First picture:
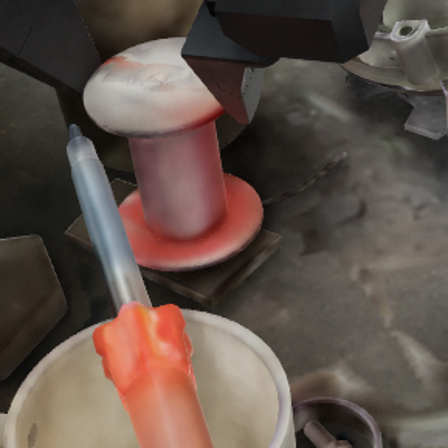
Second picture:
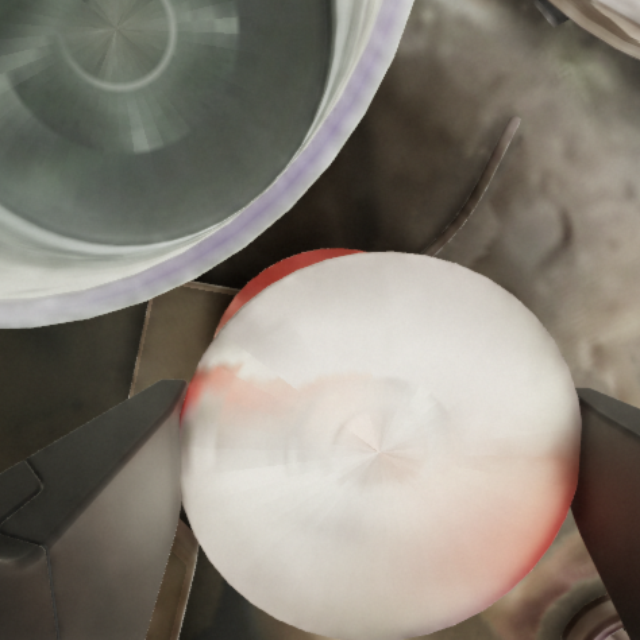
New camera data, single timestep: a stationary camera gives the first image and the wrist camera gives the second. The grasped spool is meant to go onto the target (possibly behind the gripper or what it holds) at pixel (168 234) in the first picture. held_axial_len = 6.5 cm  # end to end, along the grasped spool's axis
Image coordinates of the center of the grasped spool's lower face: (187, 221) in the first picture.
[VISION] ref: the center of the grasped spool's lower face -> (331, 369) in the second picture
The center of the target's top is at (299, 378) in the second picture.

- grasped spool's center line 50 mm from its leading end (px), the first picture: (166, 117)
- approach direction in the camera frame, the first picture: [0.25, 0.69, 0.68]
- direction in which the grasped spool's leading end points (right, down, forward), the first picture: [0.24, 0.74, 0.63]
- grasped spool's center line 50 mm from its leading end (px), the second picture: (359, 425)
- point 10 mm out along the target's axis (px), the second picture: (301, 390)
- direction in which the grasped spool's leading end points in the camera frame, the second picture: [0.00, -0.10, 0.99]
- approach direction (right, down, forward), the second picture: [-0.03, -0.18, 0.98]
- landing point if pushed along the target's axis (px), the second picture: (329, 364)
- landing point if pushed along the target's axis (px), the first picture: (189, 231)
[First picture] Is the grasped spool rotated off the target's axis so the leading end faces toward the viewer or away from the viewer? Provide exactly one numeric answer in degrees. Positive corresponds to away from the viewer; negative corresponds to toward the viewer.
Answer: -4.4
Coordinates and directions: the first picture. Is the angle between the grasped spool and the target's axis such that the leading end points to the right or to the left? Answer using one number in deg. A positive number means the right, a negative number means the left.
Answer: -1.0
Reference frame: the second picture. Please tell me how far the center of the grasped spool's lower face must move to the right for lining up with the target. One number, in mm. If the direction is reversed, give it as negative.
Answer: -8
